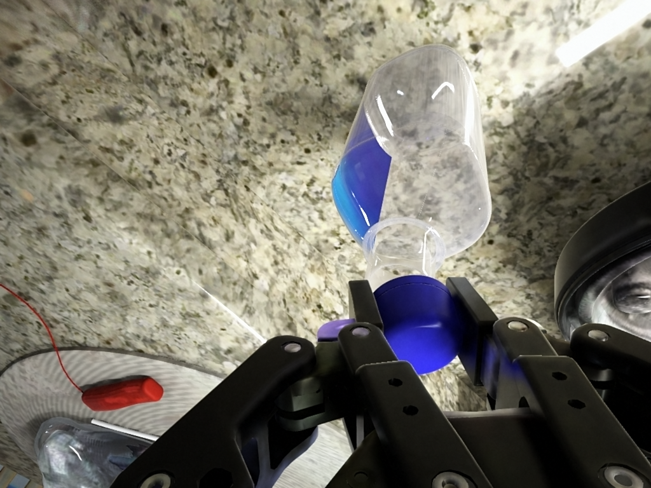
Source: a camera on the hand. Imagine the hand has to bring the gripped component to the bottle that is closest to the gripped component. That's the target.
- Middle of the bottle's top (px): [398, 287]
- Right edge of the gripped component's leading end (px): [451, 304]
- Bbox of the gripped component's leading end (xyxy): [366, 274, 451, 335]
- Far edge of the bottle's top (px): [396, 311]
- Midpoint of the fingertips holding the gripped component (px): [405, 304]
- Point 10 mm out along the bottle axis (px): [396, 307]
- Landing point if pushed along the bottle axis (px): [410, 293]
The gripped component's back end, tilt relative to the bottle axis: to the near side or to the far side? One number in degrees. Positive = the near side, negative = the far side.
+2
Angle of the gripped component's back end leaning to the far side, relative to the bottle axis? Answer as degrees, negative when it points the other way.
-2
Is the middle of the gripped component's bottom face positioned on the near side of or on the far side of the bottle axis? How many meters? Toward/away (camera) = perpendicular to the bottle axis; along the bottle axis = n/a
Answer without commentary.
Far side, 0.002 m
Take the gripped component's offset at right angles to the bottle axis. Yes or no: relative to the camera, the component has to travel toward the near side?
Yes
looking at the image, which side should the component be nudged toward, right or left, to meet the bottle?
left
